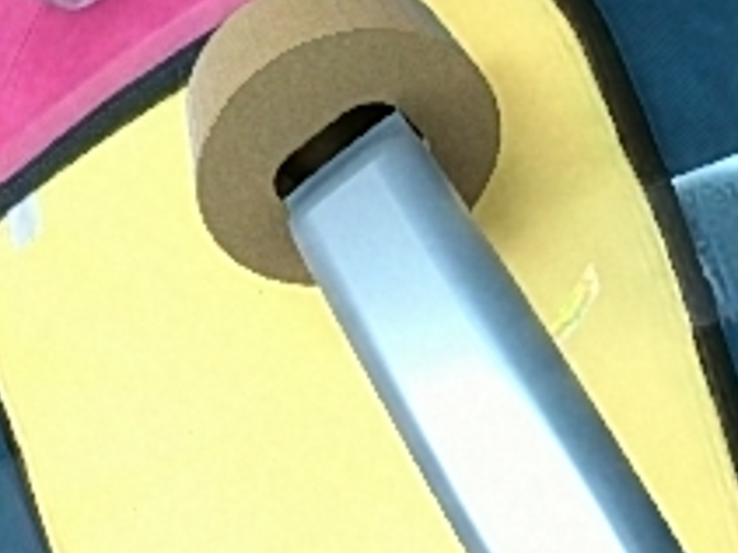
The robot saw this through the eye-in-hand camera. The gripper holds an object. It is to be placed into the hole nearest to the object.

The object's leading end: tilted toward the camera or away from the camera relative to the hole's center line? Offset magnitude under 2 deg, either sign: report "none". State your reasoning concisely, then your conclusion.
If it were straight, the object would be seen about 34° from end-on
It's seen about 51° from end-on
Its rear end leans 51 - 34 = 17° away from the camera, so its leading end points toward the camera
Answer: Toward
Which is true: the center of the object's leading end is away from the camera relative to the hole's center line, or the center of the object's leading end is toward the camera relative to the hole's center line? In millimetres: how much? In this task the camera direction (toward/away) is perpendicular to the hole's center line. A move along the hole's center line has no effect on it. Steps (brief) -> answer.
Leading end at [339, 153], hole at [353, 168]
Gap along the axis ≈ 1.7 mm
Pushed straight in, it lands at [337, 150]
Its miss has a component of 22.8 px toward the camera
Scale that way ≈ 3.09 px/mm
Offset = 22.8 / 3.09 = 7.4 mm
Answer: Toward, 7.4 mm
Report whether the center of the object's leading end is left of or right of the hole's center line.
Left
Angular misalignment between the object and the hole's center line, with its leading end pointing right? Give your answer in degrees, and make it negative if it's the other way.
-6
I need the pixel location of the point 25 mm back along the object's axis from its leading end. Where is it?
[380, 221]
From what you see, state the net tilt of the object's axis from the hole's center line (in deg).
18 deg
